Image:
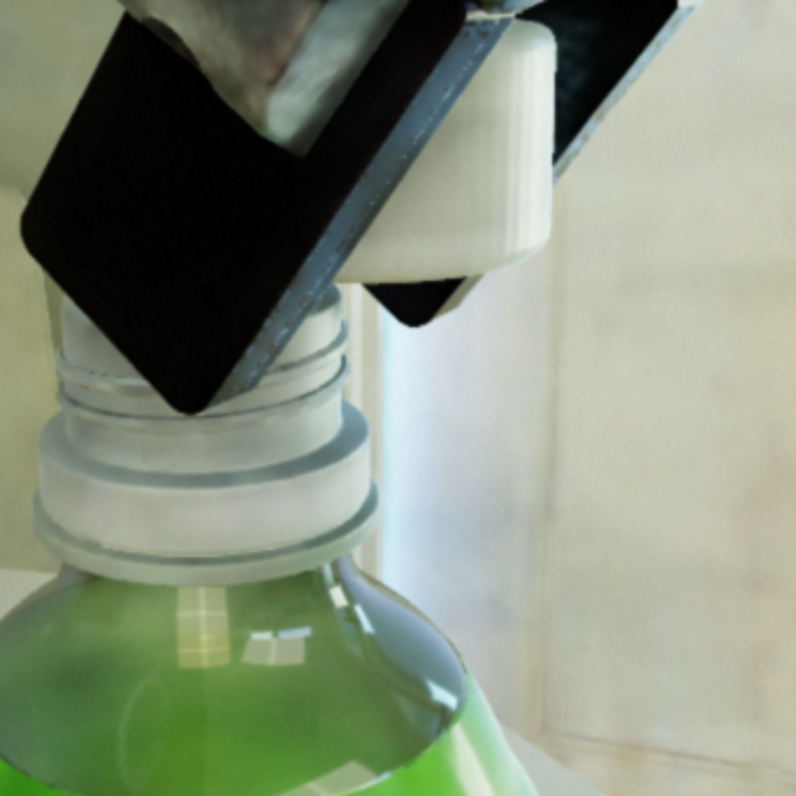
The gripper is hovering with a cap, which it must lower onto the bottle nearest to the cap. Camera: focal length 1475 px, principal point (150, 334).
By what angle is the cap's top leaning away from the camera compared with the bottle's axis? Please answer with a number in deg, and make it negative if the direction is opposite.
1
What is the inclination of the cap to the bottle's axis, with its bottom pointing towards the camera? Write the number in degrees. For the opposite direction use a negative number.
1
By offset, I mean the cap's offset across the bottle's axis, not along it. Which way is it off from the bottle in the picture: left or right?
Right
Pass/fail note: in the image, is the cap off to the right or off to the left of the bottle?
Off to the right
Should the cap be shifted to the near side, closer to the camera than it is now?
No
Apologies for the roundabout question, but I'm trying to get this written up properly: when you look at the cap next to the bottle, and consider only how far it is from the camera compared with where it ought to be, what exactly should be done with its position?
Move it farther from the camera
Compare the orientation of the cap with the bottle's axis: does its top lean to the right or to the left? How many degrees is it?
Right, 1 deg
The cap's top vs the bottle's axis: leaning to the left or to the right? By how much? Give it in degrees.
Right, 1 deg
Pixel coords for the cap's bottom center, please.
(357, 244)
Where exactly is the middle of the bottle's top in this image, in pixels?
(200, 293)
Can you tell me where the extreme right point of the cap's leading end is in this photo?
(546, 241)
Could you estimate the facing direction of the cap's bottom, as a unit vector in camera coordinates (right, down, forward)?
[0.03, 0.96, 0.26]
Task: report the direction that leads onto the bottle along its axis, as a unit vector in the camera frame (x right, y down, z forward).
[0.04, 0.96, 0.28]
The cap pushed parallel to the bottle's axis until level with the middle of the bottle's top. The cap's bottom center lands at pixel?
(357, 326)
